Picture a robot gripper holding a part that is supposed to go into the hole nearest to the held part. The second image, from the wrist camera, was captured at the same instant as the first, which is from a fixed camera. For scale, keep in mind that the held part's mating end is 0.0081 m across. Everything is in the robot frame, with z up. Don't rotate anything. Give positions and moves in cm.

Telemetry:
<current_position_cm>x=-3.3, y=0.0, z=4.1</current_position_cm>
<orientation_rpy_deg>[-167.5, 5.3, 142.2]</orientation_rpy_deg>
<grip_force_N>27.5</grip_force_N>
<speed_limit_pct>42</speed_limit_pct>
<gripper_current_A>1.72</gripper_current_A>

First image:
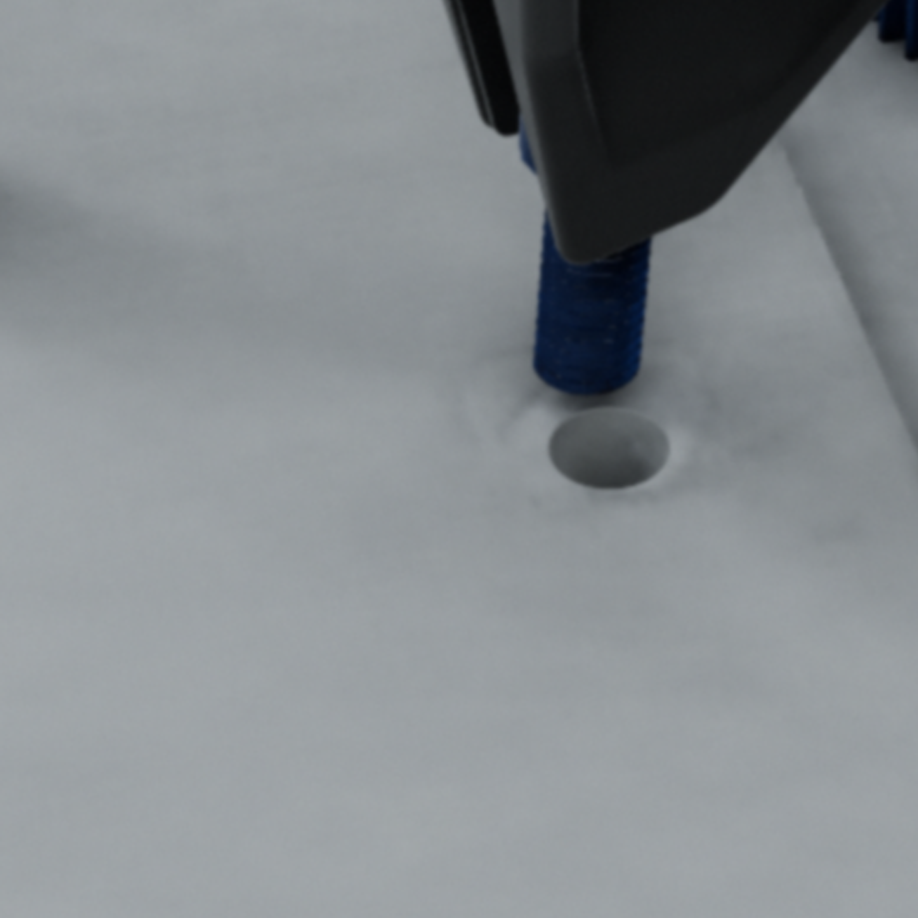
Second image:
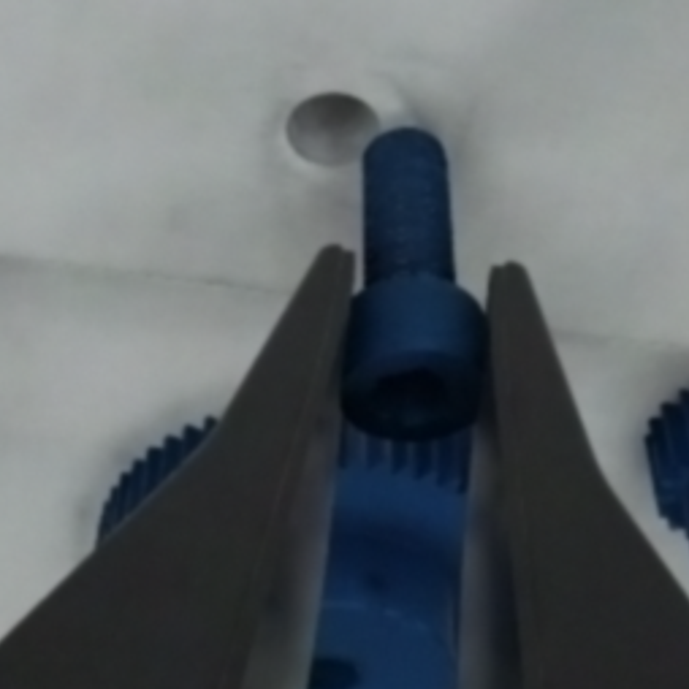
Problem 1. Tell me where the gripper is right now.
x=-3.3, y=0.0, z=4.1

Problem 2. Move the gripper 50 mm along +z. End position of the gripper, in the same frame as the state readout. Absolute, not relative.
x=-3.3, y=0.0, z=9.1
